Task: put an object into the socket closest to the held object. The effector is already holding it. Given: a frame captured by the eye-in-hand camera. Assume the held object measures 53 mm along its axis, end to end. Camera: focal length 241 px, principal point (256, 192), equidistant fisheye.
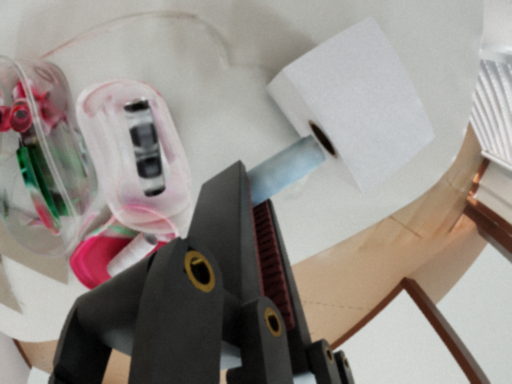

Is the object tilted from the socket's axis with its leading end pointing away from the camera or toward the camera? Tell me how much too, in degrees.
2° toward
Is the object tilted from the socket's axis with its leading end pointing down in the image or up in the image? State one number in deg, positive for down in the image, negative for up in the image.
+5
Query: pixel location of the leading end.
(318, 146)
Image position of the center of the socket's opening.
(323, 139)
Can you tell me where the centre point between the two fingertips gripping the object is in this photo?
(237, 197)
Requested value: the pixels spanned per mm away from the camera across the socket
0.5
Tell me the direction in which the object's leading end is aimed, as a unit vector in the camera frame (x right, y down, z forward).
[0.84, -0.52, -0.18]
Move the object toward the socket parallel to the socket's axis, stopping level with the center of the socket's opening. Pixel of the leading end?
(323, 143)
